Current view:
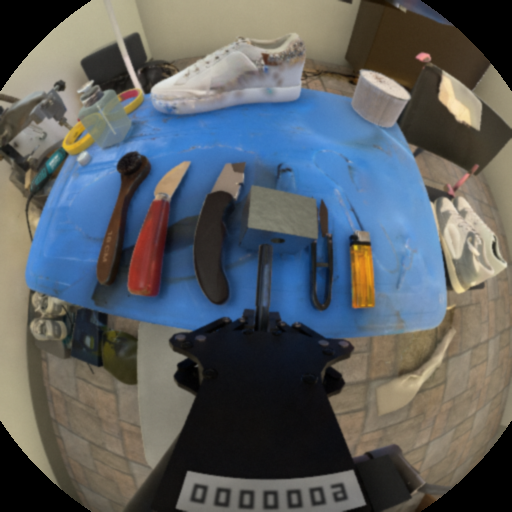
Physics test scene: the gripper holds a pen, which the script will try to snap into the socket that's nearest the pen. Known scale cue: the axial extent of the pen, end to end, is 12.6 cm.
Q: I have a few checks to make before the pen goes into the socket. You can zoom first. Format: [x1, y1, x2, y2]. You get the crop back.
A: [220, 220, 320, 320]
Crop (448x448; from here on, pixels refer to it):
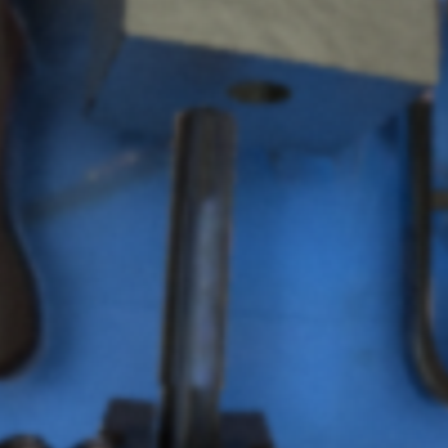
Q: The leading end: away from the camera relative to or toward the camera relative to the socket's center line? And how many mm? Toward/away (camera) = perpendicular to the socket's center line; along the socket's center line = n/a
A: Unclear from this view: somewhere between 5 mm toward and 5 mm away. I'd look again from closer, or from another side.
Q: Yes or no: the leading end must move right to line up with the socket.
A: Yes
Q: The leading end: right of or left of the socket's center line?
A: Left
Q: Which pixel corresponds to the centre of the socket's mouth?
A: [259, 93]
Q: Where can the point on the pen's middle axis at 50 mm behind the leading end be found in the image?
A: [186, 392]
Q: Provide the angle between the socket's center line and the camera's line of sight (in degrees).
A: 69°
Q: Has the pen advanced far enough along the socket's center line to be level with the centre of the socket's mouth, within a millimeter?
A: No
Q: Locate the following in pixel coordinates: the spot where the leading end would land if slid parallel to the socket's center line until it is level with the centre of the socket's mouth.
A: [208, 84]
